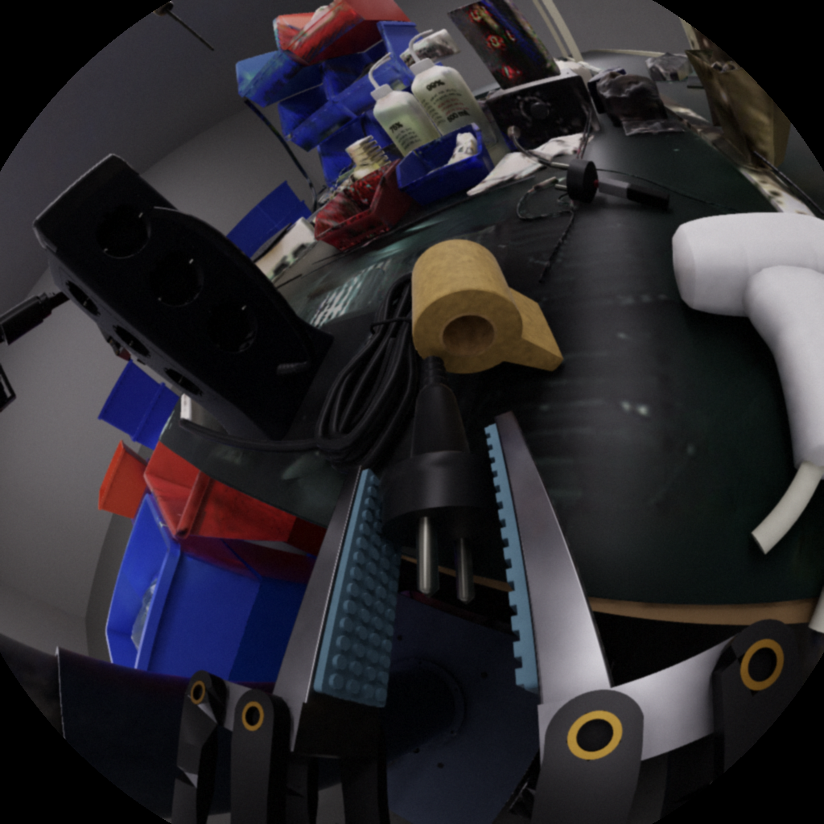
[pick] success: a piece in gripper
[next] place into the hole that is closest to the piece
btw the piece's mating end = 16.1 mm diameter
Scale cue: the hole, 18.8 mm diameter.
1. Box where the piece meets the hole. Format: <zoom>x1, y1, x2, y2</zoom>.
<zoom>320, 260, 550, 490</zoom>
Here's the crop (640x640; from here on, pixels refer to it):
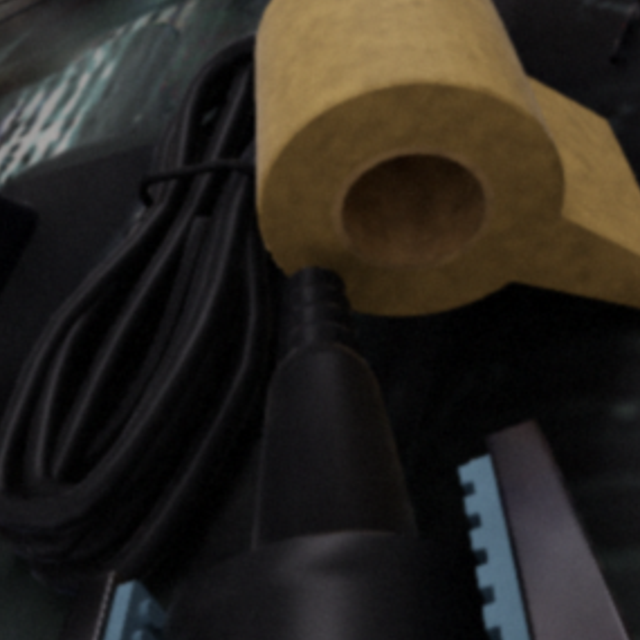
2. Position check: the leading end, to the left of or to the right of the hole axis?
left
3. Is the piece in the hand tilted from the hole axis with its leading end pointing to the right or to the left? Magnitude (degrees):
1.0° left
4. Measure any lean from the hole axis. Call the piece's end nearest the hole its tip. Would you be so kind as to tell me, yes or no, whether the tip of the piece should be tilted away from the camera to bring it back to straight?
No
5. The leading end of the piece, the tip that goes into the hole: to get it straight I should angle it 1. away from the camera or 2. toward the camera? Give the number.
2
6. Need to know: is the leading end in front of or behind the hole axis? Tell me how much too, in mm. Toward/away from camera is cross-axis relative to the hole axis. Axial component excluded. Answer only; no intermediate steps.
6.9 mm behind
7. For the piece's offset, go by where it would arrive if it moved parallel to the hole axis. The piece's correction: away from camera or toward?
Toward the camera.
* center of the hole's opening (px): (414,211)
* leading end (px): (312,277)
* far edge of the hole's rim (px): (417,264)
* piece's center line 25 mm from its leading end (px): (325,418)
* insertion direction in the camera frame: [-0.01, -0.80, 0.60]
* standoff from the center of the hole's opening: 2.7 mm
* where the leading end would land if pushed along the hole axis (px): (311,262)
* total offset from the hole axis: 15.8 mm
